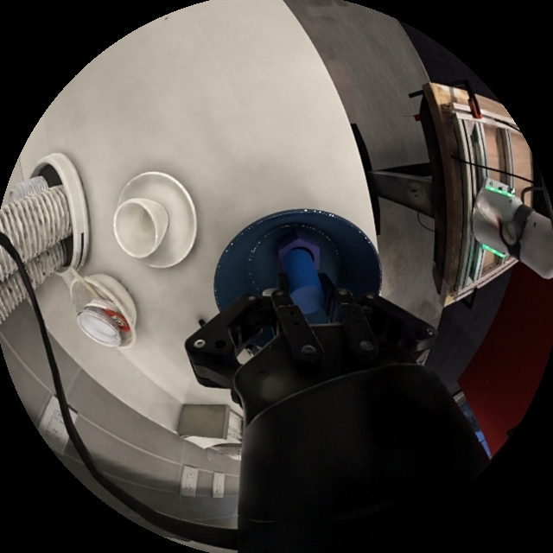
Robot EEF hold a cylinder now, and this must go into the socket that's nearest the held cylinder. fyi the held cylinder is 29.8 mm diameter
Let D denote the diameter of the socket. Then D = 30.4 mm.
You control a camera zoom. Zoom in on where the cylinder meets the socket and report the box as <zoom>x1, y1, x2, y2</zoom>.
<zoom>250, 240, 350, 340</zoom>
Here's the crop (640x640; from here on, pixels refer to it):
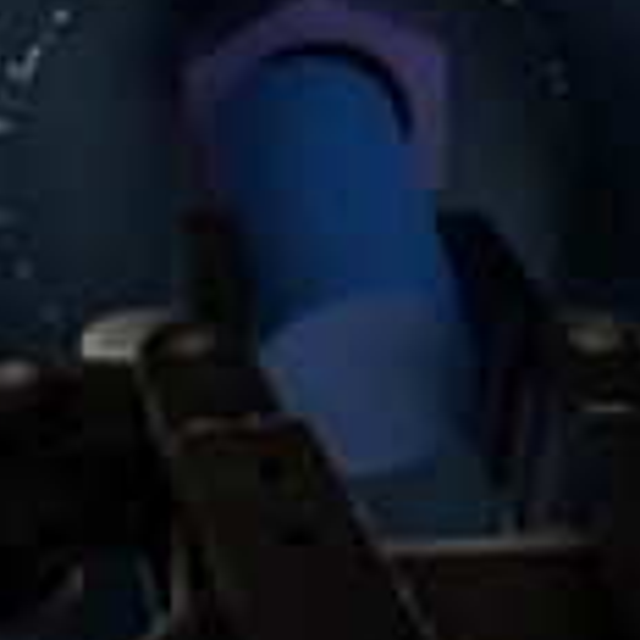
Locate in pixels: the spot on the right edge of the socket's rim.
(409, 104)
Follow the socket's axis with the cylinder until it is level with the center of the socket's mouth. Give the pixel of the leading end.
(303, 132)
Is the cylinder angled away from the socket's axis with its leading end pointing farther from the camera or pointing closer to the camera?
closer
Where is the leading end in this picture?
(304, 139)
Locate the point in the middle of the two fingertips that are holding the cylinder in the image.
(329, 276)
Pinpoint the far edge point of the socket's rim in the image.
(340, 209)
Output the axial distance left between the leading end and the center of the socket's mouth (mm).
2.4 mm
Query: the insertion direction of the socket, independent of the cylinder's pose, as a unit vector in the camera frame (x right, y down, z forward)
[-0.02, -0.50, 0.86]
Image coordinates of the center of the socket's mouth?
(318, 129)
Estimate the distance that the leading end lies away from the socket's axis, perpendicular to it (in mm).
2.5 mm
